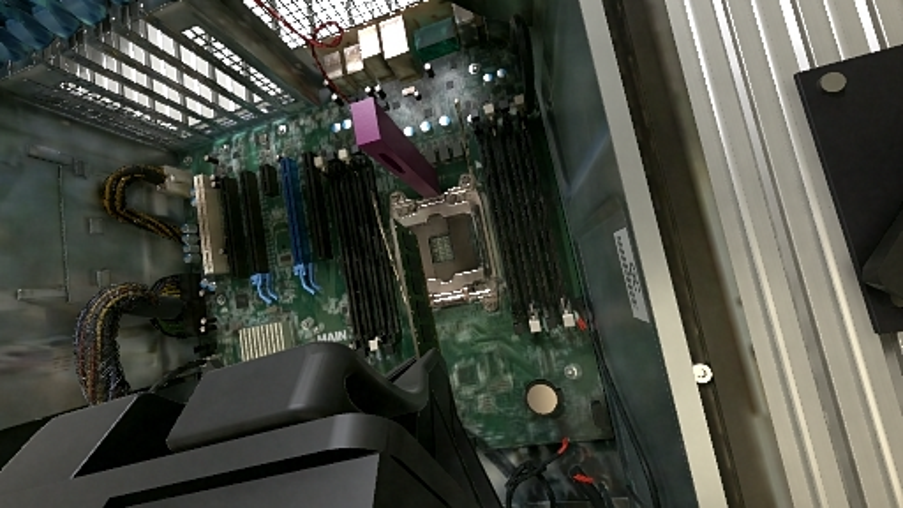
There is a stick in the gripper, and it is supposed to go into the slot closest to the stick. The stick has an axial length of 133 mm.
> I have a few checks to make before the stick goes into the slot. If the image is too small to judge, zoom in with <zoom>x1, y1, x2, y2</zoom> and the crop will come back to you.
<zoom>300, 120, 570, 390</zoom>
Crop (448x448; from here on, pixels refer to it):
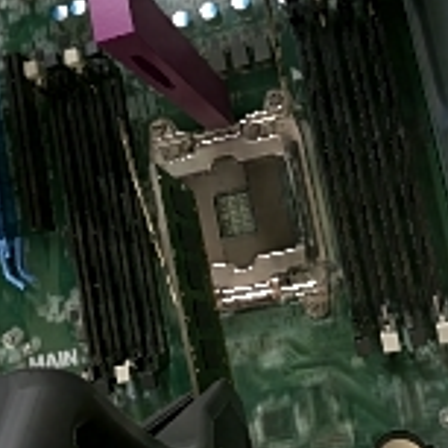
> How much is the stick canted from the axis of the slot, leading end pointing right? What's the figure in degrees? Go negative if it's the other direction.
-1
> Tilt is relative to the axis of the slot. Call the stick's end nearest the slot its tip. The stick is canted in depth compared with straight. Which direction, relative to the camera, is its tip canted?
Away from the camera
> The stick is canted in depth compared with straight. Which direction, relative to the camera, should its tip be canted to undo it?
Toward the camera
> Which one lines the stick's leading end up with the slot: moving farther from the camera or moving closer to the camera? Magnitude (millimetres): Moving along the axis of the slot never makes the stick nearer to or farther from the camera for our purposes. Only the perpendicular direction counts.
Hard to tell from this view: somewhere between 1.0 mm farther and 12.0 mm farther. A closer look or another angle would help.
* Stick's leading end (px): (173, 179)
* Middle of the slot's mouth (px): (155, 73)
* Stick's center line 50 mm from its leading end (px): (207, 345)
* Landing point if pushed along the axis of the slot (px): (153, 66)
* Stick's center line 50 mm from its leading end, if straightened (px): (203, 345)
